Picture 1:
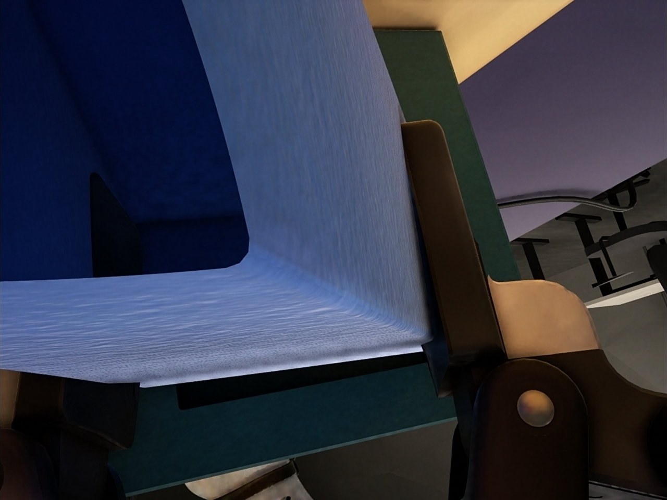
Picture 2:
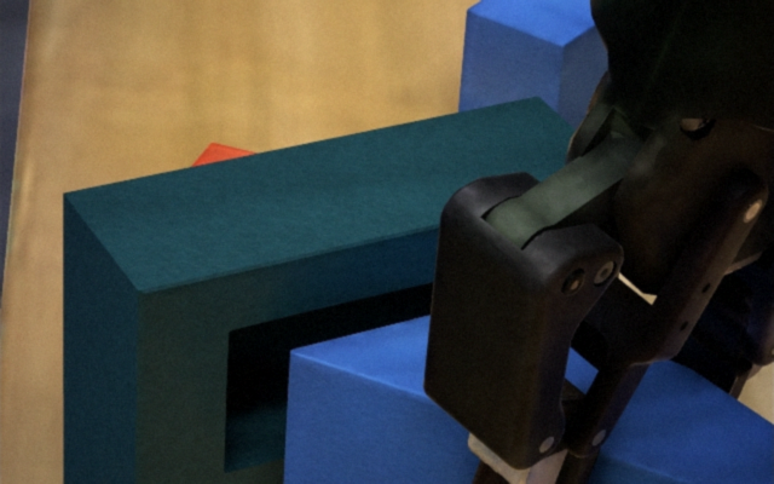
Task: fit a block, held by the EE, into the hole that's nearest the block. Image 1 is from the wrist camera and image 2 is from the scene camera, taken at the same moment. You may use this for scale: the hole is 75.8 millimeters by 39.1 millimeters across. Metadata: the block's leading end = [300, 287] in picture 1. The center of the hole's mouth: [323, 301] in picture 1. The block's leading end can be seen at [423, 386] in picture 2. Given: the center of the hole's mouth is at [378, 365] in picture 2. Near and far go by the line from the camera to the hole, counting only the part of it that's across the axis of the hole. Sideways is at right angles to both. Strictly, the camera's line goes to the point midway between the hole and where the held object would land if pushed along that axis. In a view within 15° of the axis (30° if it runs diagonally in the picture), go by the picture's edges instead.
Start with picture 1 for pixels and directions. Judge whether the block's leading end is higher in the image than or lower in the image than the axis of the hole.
Higher
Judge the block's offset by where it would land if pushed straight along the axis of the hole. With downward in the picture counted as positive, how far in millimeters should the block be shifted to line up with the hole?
+0.7 mm
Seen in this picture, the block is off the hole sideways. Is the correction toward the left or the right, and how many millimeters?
Toward the right, 7.9 mm
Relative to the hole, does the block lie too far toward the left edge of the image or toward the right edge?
It lies too far toward the left edge.
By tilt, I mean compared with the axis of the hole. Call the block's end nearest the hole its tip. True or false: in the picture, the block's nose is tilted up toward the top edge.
True
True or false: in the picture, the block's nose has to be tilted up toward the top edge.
False
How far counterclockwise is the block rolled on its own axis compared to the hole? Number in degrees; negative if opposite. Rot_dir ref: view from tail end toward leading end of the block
-3
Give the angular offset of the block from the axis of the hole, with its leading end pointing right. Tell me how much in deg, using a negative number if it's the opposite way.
4
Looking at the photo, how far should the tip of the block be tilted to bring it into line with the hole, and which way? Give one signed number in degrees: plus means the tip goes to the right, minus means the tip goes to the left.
-4°
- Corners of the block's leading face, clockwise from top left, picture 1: [131, 223], [433, 202], [459, 347], [141, 388]
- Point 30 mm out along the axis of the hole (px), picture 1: [360, 262]
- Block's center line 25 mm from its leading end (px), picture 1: [318, 264]
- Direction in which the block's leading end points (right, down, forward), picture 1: [-0.20, 0.24, 0.95]
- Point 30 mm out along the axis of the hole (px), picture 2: [441, 438]
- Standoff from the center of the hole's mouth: 8.2 mm
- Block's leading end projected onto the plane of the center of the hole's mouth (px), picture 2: [406, 367]
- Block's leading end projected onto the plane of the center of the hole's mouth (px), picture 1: [292, 296]
